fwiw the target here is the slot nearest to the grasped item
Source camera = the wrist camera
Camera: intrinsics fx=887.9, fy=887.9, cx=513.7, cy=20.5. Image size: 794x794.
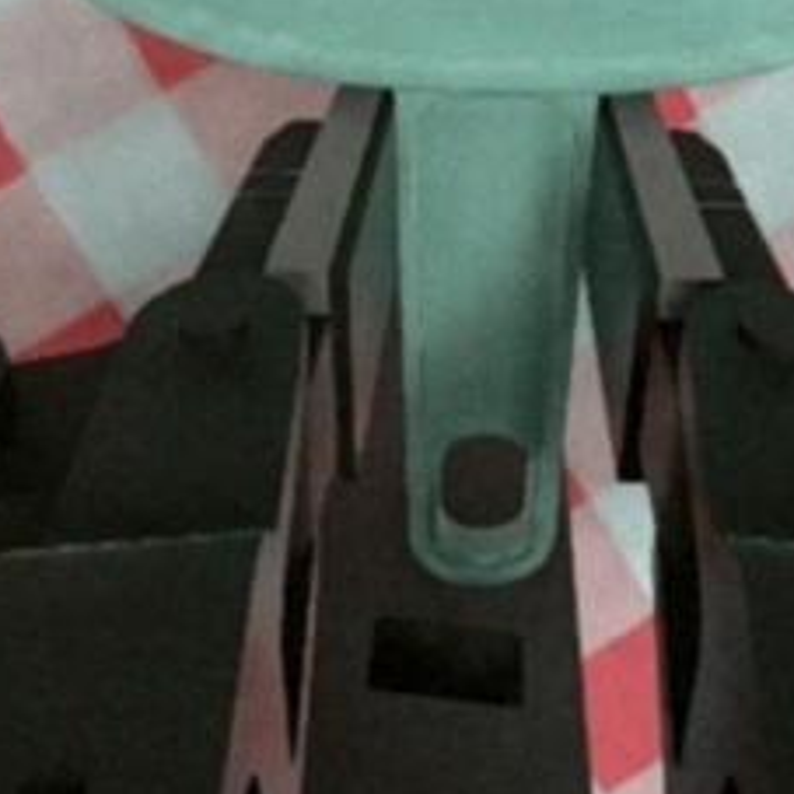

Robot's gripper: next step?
Swing the grasped item's rear end 10 degrees right and 2 degrees away from the camera, pivoting on its leading end. Then push it straight in.
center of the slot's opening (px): (447, 659)
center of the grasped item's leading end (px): (480, 562)
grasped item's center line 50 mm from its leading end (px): (490, 276)
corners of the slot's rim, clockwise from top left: (375, 613), (522, 632), (524, 709), (365, 689)
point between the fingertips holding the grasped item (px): (493, 184)
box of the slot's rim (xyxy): [365, 613, 524, 709]
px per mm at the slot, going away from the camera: 6.6
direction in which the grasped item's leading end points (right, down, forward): [-0.04, 0.93, 0.36]
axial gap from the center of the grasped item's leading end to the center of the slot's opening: 22.6 mm
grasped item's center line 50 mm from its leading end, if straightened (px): (560, 283)
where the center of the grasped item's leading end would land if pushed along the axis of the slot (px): (451, 664)
